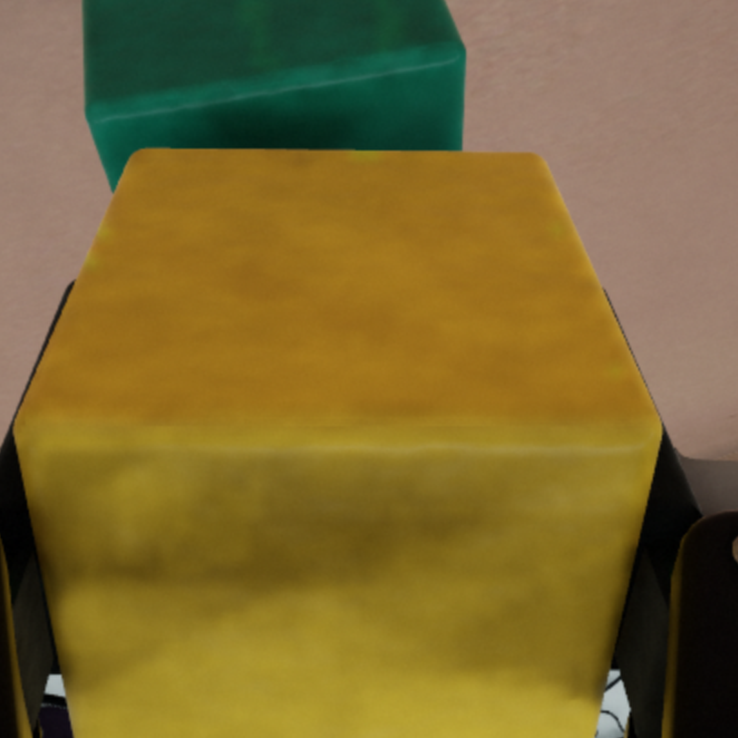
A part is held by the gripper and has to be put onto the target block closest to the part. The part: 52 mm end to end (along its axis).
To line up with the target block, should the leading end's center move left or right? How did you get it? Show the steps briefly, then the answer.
Leading end at (337, 311), target block at (299, 213)
Gap along the axis ≈ 17.8 mm
Pushed straight on, it lands at (314, 213)
Its miss has a component of 15.3 px right
Scale that way ≈ 6.93 px/mm
Offset = 15.3 / 6.93 = 2.2 mm
=> left
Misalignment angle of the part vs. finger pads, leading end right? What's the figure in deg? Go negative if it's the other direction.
0
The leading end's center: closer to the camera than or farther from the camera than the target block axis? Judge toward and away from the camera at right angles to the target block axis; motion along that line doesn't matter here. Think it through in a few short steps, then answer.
Leading end at (337, 311), target block at (299, 213)
Gap along the axis ≈ 17.8 mm
Pushed straight on, it lands at (314, 213)
Its miss has a component of 4.1 px farther from the camera
Scale that way ≈ 4.62 px/mm
Offset = 4.1 / 4.62 = 0.9 mm
=> farther
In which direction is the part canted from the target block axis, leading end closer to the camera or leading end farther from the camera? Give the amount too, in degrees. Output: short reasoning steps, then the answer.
If it were straight, the part would be seen about 54° from end-on
It's seen about 34° from end-on
Its back end leans 54 - 34 = 20° closer to the camera, so its leading end points farther from the camera
=> farther, 20°
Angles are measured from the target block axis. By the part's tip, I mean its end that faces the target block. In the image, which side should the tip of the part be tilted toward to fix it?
Left
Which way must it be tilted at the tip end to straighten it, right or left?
left
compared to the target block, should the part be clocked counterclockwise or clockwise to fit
counterclockwise
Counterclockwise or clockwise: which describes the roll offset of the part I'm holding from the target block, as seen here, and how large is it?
Clockwise, 6°.
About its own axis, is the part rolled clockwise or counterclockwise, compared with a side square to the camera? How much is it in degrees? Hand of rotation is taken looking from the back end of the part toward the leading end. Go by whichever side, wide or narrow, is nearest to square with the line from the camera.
clockwise, 1°
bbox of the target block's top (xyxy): [82, 49, 469, 341]
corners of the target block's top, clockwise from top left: (82, 115), (469, 49), (459, 285), (164, 341)
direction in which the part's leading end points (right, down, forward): [-0.02, -0.49, 0.87]
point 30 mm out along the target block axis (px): (336, 388)
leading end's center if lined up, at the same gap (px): (320, 310)
